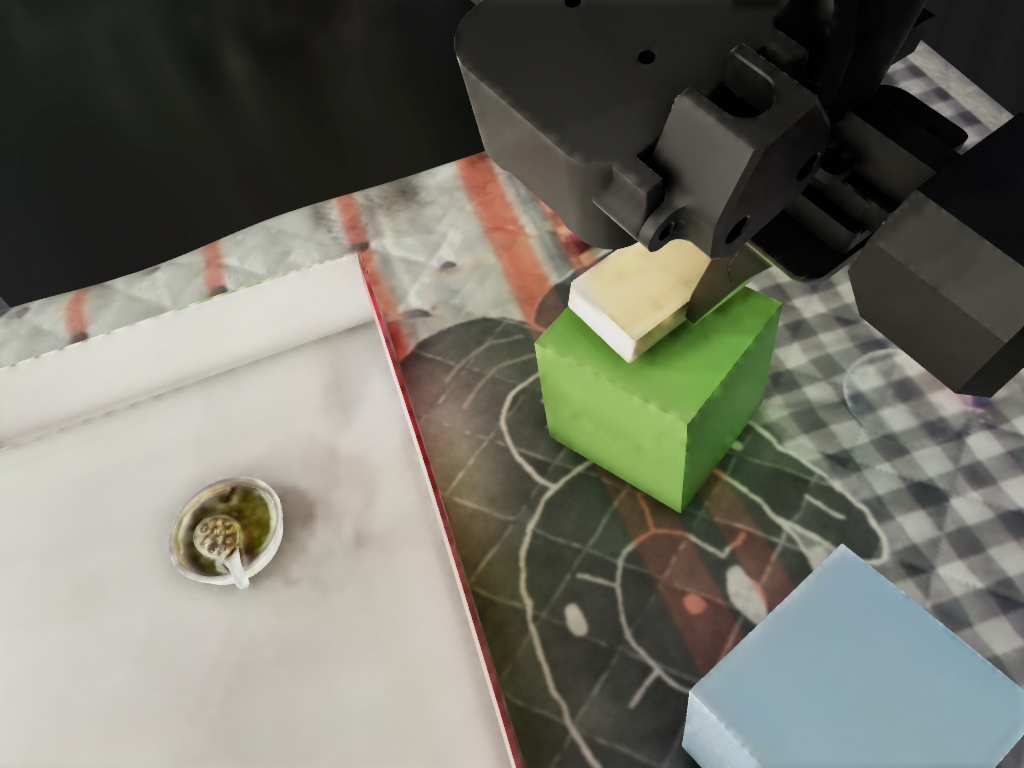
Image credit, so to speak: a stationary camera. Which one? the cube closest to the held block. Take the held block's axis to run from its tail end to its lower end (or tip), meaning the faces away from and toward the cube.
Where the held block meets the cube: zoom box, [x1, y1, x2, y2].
[420, 150, 810, 540]
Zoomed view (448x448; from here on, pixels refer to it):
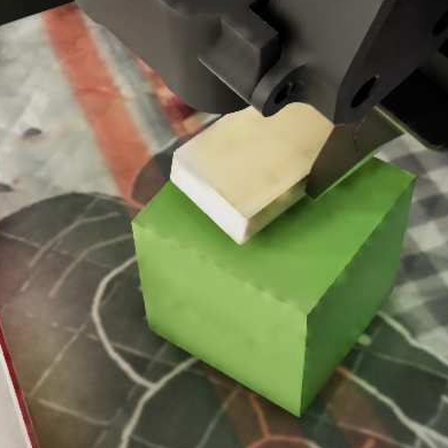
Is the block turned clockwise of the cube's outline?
Yes.
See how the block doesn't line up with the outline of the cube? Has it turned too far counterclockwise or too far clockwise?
clockwise
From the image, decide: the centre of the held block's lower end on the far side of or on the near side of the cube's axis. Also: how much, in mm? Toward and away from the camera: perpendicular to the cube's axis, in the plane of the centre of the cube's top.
far side, 11 mm
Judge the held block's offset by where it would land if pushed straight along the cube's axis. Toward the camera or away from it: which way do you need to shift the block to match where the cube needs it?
Toward
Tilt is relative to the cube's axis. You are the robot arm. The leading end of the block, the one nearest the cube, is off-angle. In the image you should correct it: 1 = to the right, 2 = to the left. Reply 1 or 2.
1
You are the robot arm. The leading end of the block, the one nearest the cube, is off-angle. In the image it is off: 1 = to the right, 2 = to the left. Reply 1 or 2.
2
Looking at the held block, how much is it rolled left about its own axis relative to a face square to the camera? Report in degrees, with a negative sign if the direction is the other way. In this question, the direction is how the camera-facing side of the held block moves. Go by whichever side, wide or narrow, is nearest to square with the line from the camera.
31
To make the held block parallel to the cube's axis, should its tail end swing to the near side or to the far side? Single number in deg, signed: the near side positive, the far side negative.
-6
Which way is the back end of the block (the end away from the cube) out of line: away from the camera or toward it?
Toward it
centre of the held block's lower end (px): (278, 157)
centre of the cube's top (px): (273, 197)
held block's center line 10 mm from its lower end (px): (284, 136)
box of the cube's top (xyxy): [129, 97, 418, 317]
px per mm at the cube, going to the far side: 2.6
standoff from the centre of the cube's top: 6 mm
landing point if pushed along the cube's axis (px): (277, 170)
